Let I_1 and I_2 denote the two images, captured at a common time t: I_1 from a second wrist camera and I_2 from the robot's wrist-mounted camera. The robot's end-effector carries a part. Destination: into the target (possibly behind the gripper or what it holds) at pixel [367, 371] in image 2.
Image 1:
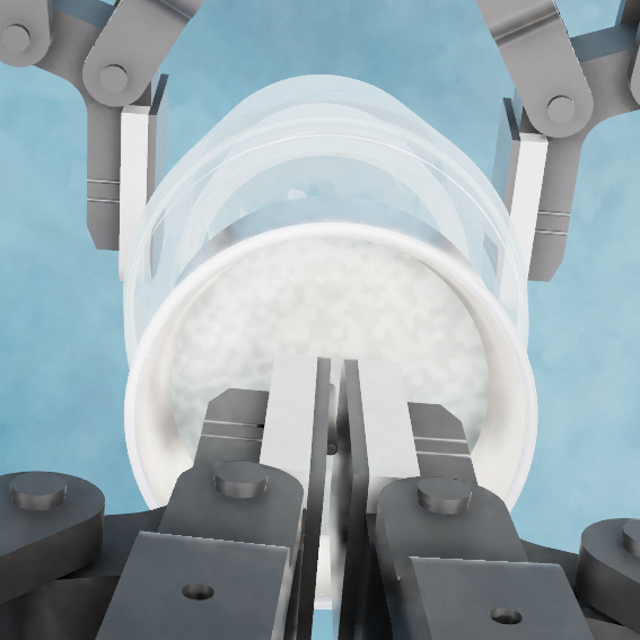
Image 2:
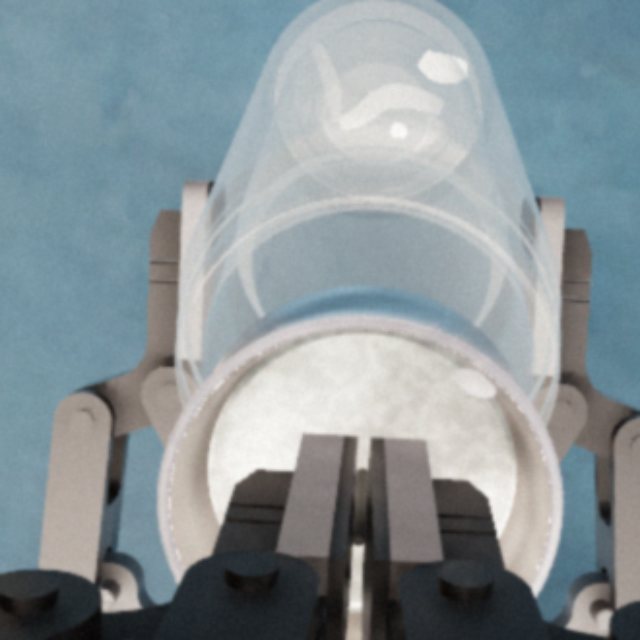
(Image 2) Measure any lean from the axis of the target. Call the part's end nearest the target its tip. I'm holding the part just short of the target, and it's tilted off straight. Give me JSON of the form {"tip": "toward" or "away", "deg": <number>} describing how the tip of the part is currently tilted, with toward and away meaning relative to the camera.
{"tip": "away", "deg": 8}
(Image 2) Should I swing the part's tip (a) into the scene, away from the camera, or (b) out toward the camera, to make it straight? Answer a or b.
b
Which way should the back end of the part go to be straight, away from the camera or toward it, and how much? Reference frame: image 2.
Away from the camera, 8 degrees.
